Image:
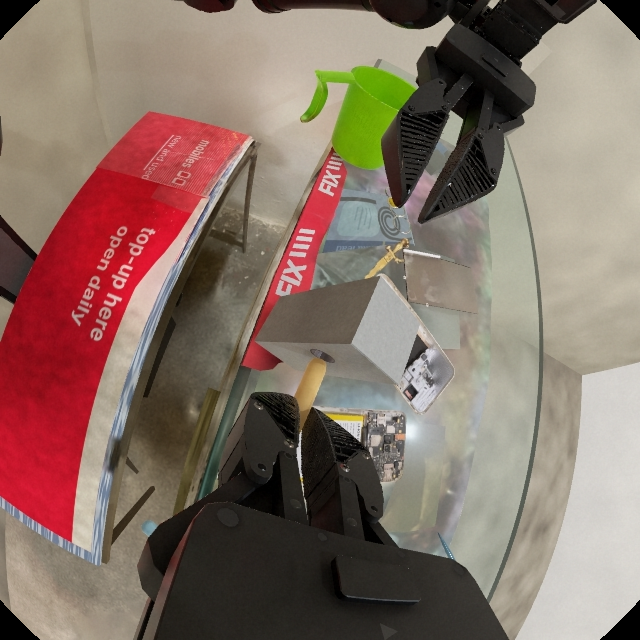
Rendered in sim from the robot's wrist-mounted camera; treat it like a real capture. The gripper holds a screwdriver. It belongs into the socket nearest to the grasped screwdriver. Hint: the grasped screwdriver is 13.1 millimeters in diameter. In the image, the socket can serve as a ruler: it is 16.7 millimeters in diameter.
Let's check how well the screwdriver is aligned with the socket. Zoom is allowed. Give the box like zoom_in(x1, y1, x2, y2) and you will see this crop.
zoom_in(270, 340, 370, 440)
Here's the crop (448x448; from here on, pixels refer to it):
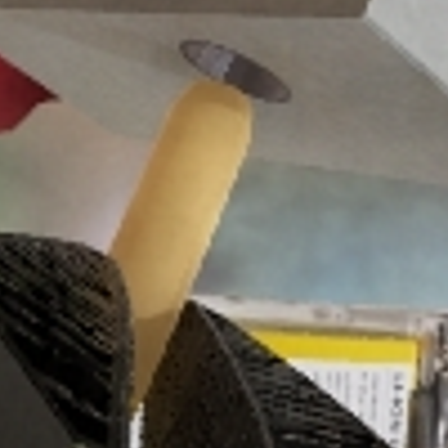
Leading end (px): (221, 97)
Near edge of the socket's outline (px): (242, 57)
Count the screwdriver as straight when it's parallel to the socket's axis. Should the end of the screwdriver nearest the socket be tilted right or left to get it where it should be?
right
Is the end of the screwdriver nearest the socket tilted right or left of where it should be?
left
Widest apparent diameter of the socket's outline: 109 px
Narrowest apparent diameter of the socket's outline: 31 px
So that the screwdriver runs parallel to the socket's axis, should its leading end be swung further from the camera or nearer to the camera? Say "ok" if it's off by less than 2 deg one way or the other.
Nearer
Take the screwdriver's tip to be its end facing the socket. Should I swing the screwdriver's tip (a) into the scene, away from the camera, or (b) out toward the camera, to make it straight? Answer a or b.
b
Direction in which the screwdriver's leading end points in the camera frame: [0.34, -0.75, 0.57]
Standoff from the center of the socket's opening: 4 mm
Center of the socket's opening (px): (235, 72)
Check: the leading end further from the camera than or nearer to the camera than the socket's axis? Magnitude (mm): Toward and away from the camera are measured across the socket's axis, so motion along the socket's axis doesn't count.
Unclear from this view: probably between 1 mm further and 12 mm further. I'd look again from closer, or from another side.
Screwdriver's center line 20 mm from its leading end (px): (175, 208)
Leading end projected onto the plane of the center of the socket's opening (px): (231, 76)
